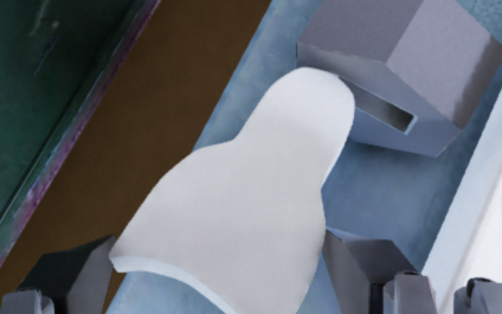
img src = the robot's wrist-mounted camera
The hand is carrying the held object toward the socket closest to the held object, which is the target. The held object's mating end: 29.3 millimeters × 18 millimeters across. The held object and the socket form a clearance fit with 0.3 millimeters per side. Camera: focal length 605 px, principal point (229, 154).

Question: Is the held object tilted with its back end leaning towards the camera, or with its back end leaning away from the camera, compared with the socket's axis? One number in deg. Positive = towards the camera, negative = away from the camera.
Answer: 11
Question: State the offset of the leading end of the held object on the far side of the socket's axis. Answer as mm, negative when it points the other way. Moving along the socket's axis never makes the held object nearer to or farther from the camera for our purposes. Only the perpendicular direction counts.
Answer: -2.3
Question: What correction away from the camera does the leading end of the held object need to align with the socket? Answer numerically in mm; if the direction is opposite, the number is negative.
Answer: 2.3
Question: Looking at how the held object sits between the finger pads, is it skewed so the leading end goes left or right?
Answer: Right
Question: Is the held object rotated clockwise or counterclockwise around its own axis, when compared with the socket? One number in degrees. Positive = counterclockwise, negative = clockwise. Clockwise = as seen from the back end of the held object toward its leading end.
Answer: 1
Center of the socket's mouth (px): (369, 103)
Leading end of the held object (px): (328, 86)
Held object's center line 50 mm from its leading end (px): (251, 204)
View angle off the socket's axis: 69°
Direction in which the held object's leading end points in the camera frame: [0.53, -0.77, 0.35]
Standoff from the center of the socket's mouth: 2.8 mm
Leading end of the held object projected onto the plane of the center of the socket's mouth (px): (332, 79)
